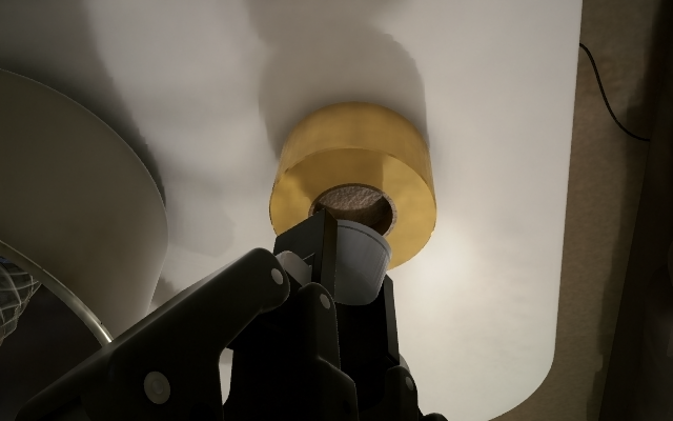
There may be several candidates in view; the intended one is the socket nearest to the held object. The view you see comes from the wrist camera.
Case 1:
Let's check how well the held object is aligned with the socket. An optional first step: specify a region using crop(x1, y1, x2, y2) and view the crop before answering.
crop(290, 160, 440, 310)
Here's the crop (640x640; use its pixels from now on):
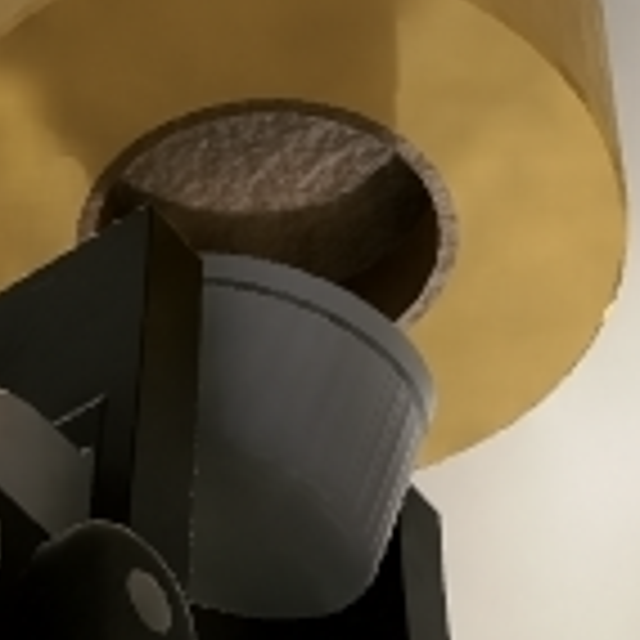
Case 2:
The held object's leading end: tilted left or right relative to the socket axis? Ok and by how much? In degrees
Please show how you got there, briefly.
Leading end at (264, 363)
10 mm back along its center line: (223, 461)
If it were straight, that would be at (259, 449)
The difference has a component of 35.3 px left
At about 12.79 px/mm, that's 35.3 / 12.79 = 2.8 mm
Its back end leans asin(2.8 / 10) = 16° that way, so its leading end points right
Answer: 16° right
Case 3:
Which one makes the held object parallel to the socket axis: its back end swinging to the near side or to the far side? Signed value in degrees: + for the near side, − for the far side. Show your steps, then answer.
If it were straight, the held object would be seen about 43° from end-on
It's seen about 57° from end-on
Its back end leans 57 - 43 = 14° to the far side, so its leading end points to the near side
Answer: 14
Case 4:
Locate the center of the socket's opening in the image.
(265, 245)
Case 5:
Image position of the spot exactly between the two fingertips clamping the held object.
(192, 422)
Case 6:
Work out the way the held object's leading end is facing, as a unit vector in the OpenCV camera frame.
[0.34, -0.74, 0.58]
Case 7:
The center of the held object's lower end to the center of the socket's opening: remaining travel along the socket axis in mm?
16.0 mm
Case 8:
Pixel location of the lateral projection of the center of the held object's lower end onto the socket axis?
(258, 370)
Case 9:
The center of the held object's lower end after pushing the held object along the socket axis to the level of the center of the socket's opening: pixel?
(271, 238)
